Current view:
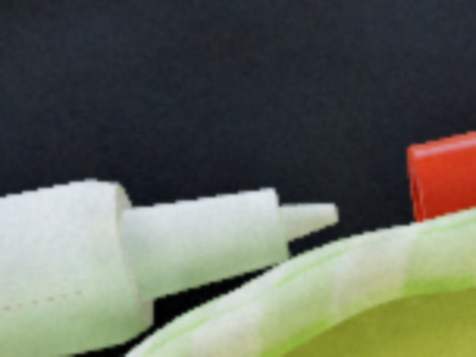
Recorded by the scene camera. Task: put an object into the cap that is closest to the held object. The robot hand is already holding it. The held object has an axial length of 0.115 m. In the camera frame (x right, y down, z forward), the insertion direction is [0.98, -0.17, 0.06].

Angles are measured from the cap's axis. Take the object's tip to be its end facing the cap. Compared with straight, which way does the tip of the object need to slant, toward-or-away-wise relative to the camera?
Toward the camera

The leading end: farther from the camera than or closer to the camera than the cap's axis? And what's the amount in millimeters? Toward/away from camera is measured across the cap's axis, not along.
Unclear from this view: somewhere between 3 mm closer and 17 mm farther. I'd look again from closer, or from another side.

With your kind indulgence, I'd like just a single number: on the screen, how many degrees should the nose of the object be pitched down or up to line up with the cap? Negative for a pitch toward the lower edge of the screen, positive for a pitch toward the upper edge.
-2.4°

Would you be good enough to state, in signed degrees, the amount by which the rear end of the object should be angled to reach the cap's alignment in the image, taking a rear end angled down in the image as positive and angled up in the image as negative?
-2.4°
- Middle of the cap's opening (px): (420, 218)
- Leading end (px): (336, 212)
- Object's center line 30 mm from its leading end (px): (61, 271)
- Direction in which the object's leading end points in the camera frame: [0.97, -0.21, 0.13]
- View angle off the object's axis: 86.7°
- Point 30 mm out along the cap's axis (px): (149, 265)
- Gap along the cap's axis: 9 mm
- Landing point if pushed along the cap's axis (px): (416, 199)
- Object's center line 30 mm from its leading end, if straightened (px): (64, 259)
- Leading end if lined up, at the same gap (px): (339, 232)
